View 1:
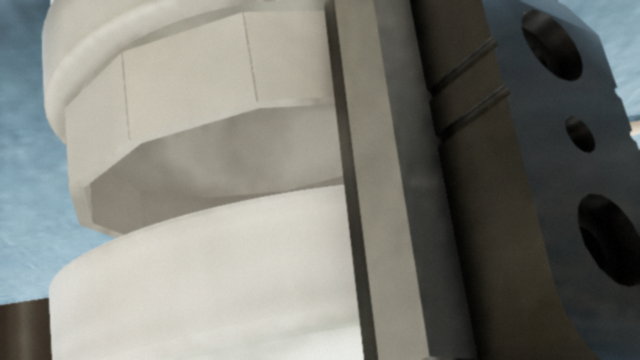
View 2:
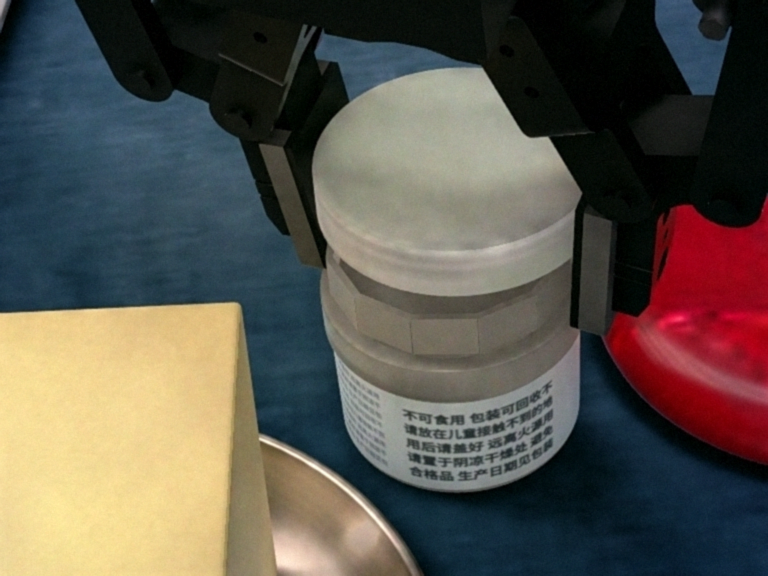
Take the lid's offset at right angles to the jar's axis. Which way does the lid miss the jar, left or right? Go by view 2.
right
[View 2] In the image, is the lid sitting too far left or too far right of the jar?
Right
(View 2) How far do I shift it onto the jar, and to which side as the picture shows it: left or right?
2.4 mm to the left
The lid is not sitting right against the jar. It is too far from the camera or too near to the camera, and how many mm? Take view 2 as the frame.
Too far from the camera, by 0.6 mm.
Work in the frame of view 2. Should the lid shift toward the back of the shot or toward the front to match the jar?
Toward the front
